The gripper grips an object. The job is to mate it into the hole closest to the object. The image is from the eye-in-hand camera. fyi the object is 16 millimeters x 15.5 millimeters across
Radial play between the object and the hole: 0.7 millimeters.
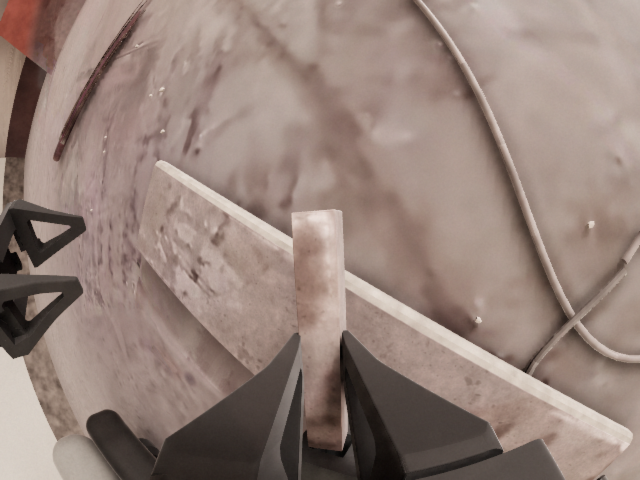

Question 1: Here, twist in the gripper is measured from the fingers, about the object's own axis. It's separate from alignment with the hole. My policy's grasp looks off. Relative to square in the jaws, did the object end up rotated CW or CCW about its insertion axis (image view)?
CW
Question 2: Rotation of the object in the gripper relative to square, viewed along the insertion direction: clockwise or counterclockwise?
Clockwise
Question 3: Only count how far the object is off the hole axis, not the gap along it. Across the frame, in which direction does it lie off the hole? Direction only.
left
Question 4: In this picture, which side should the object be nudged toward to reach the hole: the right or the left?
It should be nudged toward the right.
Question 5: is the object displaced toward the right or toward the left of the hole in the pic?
toward the left
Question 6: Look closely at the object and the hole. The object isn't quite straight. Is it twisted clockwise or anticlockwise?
anticlockwise
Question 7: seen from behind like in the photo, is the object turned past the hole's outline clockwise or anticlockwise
anticlockwise
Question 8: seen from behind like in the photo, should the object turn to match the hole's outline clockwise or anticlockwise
clockwise
